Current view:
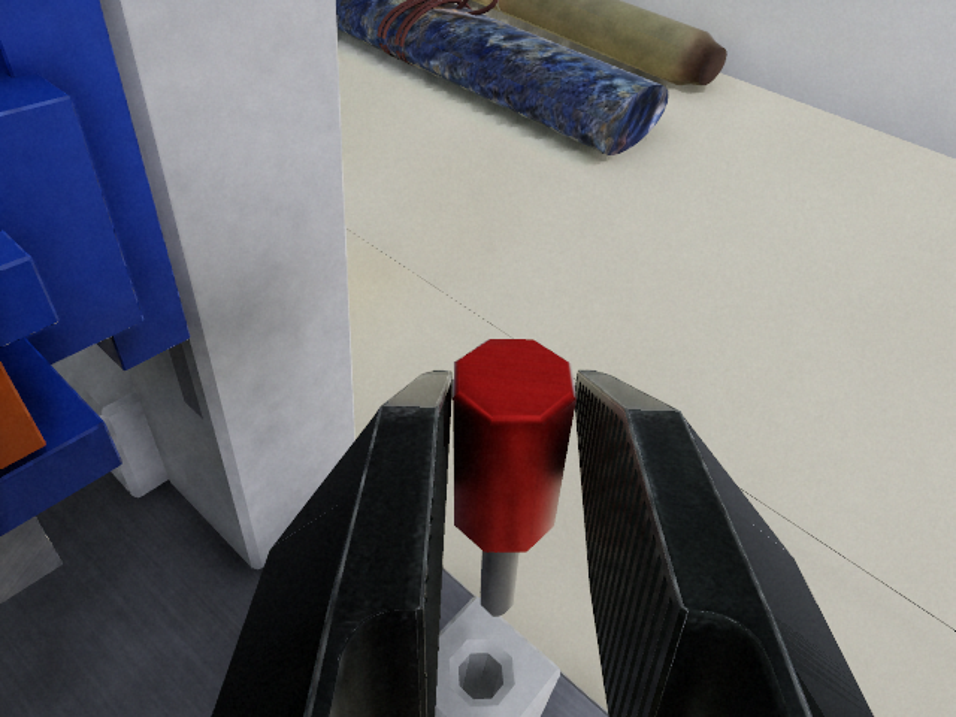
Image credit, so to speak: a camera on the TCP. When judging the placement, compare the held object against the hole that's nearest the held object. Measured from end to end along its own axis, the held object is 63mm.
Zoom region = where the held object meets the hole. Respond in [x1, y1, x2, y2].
[350, 447, 620, 717]
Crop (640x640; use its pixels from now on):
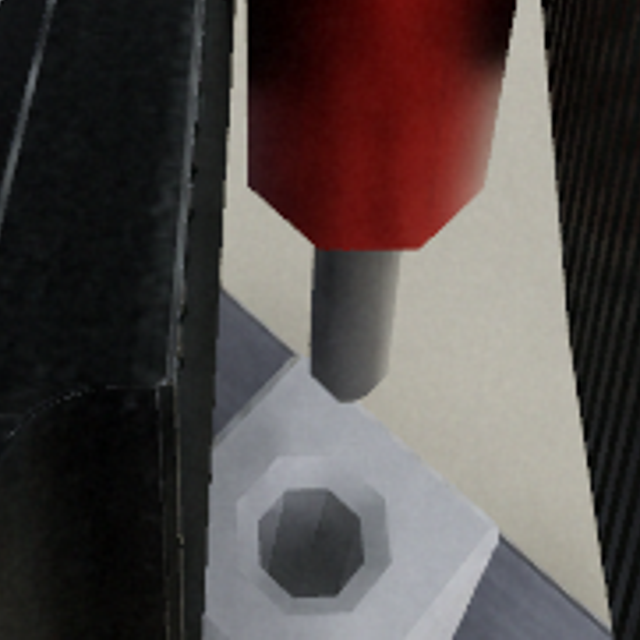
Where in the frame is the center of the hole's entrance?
(313, 532)
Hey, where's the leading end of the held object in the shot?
(345, 388)
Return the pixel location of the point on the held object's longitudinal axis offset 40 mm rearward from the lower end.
(369, 90)
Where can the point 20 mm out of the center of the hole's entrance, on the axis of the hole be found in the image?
(339, 431)
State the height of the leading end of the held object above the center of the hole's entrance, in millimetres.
17.9 mm
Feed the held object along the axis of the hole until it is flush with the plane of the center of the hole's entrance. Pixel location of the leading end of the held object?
(321, 481)
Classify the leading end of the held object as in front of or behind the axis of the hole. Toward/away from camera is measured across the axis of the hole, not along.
behind
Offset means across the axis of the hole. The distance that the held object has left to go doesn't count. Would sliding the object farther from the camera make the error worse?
Yes
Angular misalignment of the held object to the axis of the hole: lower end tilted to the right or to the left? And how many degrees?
right, 5°
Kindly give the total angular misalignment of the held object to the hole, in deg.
5°
